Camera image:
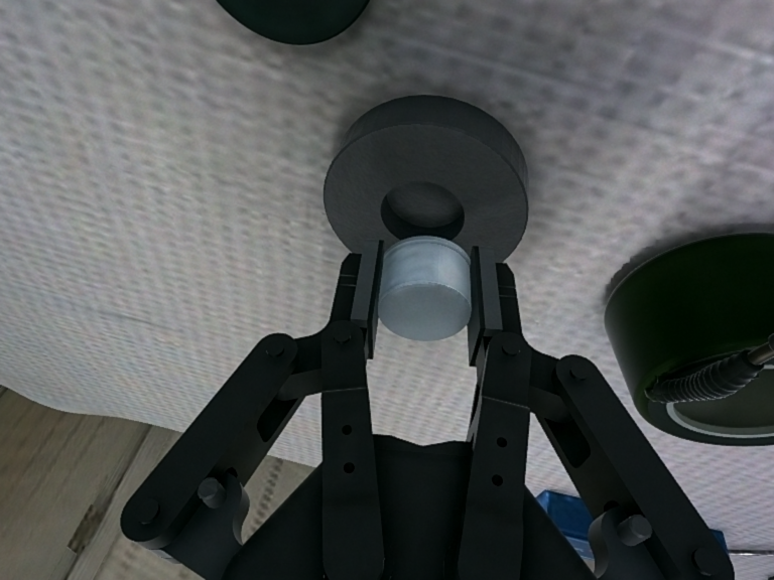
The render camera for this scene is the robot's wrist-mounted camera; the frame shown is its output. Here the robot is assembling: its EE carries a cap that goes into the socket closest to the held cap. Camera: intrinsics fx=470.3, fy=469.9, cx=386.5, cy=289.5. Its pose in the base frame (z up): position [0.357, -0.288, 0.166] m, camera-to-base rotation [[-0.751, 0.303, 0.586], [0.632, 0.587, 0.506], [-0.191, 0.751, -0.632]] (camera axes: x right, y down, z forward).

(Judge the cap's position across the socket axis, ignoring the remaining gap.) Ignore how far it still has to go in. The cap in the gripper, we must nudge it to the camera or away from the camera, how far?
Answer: Away from the camera, 0.9 mm.
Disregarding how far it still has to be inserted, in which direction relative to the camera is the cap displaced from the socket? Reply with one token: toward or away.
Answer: toward
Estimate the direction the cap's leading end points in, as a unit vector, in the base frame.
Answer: [0.10, -0.05, -0.99]
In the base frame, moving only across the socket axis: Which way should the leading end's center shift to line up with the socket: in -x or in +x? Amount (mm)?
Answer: +x, 4.6 mm
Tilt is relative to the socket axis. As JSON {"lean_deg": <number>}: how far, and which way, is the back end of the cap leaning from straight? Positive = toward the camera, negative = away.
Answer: {"lean_deg": 2.1}
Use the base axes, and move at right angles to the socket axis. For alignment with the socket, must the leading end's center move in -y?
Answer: yes
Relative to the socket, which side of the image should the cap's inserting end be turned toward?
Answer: Right
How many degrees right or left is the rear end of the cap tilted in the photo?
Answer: 6.2° right.
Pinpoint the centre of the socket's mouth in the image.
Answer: (421, 216)
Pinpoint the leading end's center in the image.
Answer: (425, 269)
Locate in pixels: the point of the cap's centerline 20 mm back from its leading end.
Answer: (423, 311)
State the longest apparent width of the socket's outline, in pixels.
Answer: 85 px
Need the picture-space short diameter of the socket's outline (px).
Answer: 65 px
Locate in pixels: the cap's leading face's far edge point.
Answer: (418, 299)
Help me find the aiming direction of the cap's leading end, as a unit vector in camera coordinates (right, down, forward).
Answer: [0.08, -0.74, 0.66]
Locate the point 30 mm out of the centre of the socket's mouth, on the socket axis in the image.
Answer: (410, 268)
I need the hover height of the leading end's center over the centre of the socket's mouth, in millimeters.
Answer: 30.0 mm
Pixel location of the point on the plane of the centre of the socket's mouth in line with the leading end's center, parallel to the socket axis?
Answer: (435, 217)
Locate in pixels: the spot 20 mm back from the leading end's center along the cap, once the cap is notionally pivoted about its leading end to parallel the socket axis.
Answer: (417, 312)
